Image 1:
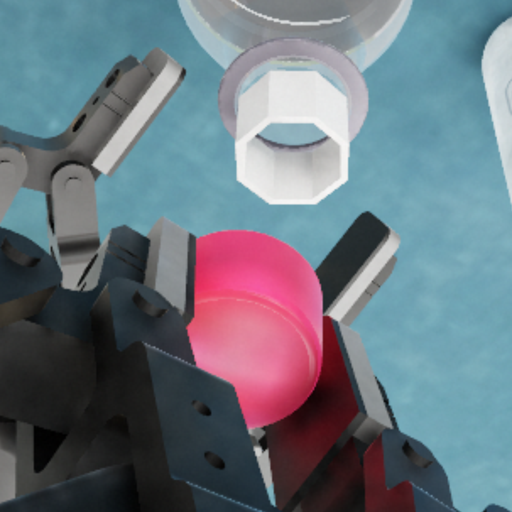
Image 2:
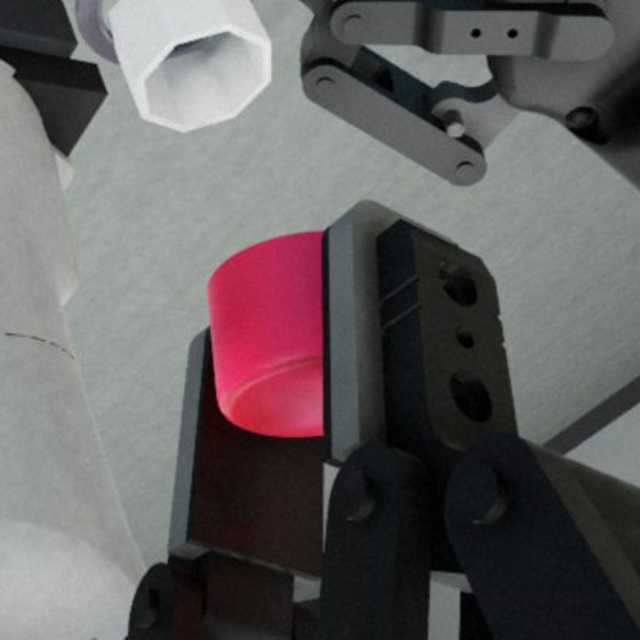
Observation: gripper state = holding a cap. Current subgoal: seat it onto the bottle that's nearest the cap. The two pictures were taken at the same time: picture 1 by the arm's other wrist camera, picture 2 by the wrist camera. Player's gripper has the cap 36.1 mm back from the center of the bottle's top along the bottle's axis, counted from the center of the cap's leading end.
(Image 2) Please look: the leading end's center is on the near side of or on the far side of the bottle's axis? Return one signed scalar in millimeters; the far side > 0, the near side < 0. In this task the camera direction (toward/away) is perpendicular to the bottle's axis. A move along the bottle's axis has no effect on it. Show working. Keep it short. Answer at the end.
Image 2: leading end at [305, 283], bottle at [205, 80]
Image 1: leading end at [240, 302], bottle at [292, 162]
Let g be the gap along the axis, d the offset away from image 2's camera, and s the offset to the right in image 2
s ≈ 1.2 mm
In image 2 it looks 33.9 mm out along the axis: 0.77 g + 0.64 d = 33.9
In image 1 it looks -9.0 mm across the axis (right is positive): -0.97 d + 0.24 s = -9.0
Solving: g = 36.1 mm, d = 9.6 mm
Answer: 9.6
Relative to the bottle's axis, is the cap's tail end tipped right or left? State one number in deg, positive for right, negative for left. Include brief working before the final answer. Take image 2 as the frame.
Leading end at [305, 283]
10 mm back along its center line: [314, 343]
If it were straight, that would be at [330, 339]
The difference has a component of 16.2 px left
At about 6.86 px/mm, that's 16.2 / 6.86 = 2.4 mm
Its tail end leans asin(2.4 / 10) = 14° that way, so its leading end points right
Answer: -14
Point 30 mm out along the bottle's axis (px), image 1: [290, 265]
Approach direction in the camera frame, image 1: [0.00, -0.71, 0.70]
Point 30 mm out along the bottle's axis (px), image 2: [270, 225]
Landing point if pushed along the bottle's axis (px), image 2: [226, 110]
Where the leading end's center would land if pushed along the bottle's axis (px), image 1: [248, 174]
